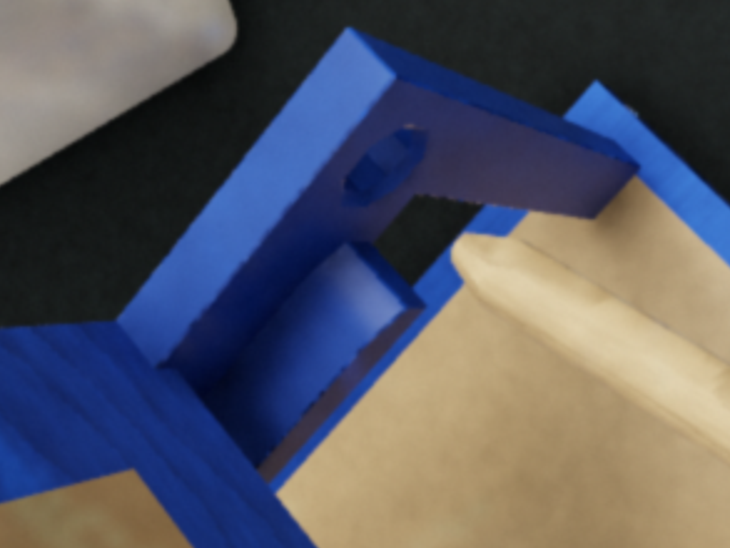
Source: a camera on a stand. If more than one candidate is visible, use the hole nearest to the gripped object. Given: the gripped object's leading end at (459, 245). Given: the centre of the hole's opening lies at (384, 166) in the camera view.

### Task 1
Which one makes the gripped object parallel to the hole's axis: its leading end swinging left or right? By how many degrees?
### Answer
13.2 deg right

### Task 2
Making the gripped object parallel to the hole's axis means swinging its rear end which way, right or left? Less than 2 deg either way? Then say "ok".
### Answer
left

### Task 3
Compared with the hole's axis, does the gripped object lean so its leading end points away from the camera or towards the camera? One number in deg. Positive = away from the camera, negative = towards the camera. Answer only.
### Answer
9.9

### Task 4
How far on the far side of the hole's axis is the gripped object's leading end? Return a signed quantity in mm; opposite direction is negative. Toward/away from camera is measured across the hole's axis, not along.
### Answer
0.3
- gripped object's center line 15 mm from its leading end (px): (570, 314)
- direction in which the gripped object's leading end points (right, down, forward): [-0.79, -0.48, 0.39]
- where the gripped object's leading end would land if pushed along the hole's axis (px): (385, 167)
